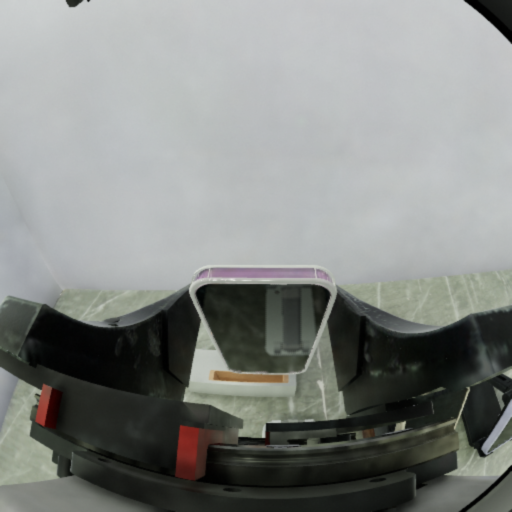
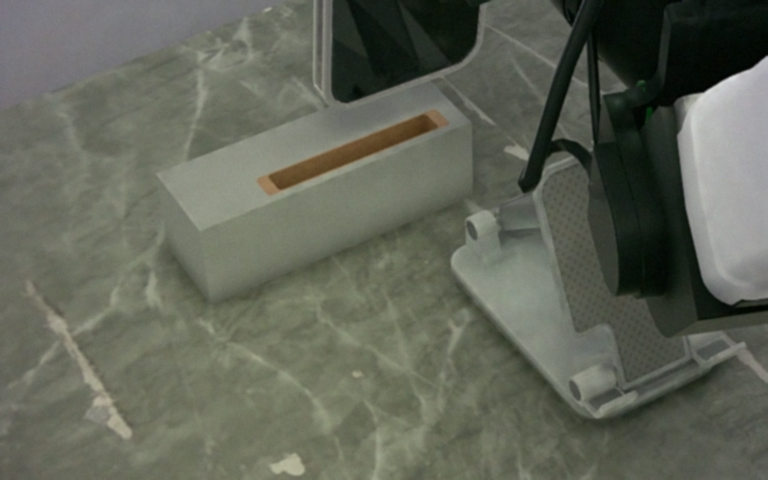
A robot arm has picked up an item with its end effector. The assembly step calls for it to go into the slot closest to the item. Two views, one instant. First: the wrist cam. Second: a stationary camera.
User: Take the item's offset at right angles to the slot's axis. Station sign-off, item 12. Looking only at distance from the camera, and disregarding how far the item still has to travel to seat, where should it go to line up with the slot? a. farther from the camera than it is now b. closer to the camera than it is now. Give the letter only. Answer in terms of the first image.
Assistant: a
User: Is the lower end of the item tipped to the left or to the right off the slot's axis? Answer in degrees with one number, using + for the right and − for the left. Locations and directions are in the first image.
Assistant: -0.5
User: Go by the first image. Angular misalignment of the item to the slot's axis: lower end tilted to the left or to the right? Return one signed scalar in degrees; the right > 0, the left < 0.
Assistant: -0.5
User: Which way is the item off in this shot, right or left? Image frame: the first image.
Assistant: It's off to the right.
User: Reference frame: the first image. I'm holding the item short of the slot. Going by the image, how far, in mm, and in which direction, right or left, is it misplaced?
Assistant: 20 mm, right
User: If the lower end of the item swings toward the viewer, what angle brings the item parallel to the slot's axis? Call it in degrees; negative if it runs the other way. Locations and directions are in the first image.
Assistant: 6.1
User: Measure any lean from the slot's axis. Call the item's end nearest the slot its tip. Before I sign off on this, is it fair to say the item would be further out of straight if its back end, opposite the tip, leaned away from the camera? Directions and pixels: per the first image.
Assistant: No
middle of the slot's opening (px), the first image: [248, 377]
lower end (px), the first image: [266, 369]
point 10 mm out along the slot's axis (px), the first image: [247, 373]
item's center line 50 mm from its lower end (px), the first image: [265, 352]
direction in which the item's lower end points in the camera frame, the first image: [0.05, 0.68, 0.73]
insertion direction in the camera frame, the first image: [0.08, 0.75, 0.65]
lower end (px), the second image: [397, 83]
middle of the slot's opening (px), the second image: [354, 151]
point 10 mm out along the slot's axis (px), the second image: [352, 132]
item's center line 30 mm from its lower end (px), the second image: [401, 27]
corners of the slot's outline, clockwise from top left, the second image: [267, 175], [425, 113], [439, 127], [279, 190]
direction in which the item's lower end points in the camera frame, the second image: [-0.04, 0.69, 0.72]
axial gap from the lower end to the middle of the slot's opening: 28 mm
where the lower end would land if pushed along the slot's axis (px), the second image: [400, 137]
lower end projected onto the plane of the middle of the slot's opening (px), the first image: [267, 379]
